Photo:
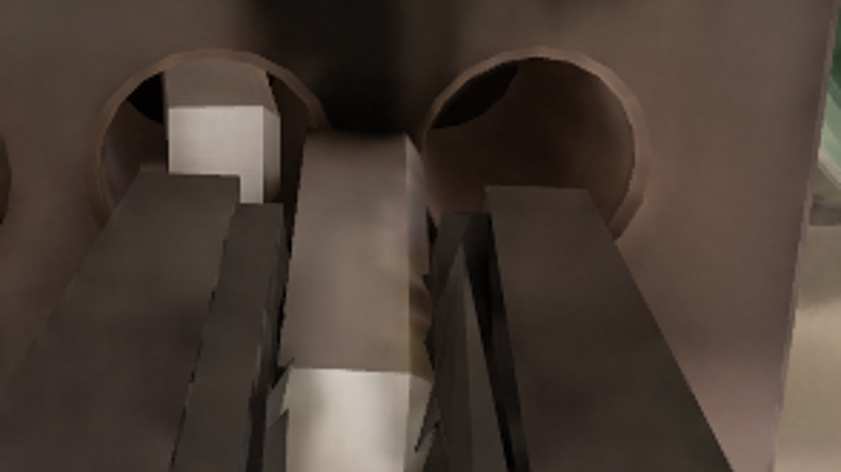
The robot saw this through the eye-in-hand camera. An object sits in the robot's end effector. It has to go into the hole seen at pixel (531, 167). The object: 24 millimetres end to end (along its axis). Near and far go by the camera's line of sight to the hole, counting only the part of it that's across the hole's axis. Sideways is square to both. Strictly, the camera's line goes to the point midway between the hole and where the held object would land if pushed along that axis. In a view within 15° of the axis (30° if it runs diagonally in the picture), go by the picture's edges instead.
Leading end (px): [363, 184]
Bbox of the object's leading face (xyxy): [303, 127, 425, 239]
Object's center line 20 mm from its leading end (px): [354, 389]
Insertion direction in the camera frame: [-0.13, -0.34, 0.93]
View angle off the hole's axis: 22°
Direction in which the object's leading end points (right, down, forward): [0.02, -0.45, 0.89]
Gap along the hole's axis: 2 mm
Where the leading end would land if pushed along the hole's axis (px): [357, 171]

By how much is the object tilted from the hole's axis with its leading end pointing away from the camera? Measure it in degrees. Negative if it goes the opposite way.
-1

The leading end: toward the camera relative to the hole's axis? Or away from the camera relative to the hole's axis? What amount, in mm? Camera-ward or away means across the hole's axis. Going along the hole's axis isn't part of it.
Toward, 5 mm

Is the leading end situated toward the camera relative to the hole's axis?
Yes

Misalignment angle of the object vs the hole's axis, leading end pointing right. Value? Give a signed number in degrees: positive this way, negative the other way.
11

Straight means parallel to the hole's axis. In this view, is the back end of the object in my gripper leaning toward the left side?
Yes
